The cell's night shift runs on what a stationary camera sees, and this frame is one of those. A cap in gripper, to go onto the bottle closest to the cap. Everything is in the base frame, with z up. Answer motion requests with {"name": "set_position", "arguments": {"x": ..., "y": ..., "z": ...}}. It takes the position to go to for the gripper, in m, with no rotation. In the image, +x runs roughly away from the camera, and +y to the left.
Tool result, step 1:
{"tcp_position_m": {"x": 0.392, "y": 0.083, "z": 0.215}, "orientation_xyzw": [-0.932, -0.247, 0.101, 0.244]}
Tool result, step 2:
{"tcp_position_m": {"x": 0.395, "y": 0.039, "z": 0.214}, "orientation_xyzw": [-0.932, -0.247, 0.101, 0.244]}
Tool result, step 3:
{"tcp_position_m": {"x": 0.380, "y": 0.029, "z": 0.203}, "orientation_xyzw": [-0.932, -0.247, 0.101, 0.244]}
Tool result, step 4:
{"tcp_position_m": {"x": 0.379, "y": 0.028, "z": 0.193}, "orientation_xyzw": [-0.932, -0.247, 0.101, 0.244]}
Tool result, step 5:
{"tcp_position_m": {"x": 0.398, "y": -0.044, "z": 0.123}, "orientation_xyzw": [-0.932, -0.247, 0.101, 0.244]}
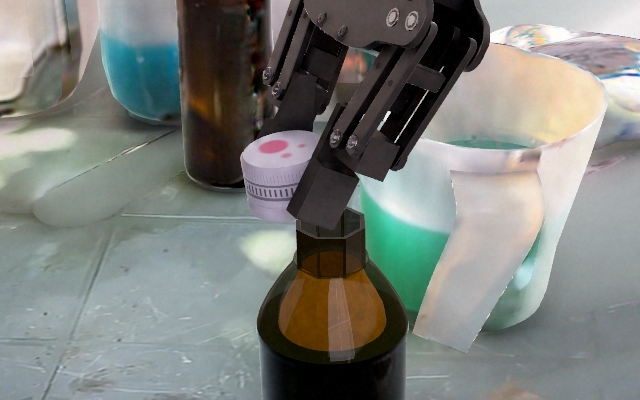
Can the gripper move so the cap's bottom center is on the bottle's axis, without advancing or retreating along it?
{"name": "set_position", "arguments": {"x": 0.391, "y": -0.057, "z": 0.123}}
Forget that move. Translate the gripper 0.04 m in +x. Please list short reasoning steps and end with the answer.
Now at {"x": 0.398, "y": -0.044, "z": 0.123}
Move by {"x": 0.040, "y": 0.000, "z": 0.000}
x: 0.398 + 0.040 = 0.438
y: -0.044 + 0.000 = -0.044
z: 0.123 + 0.000 = 0.123
Final answer: {"name": "set_position", "arguments": {"x": 0.438, "y": -0.044, "z": 0.123}}
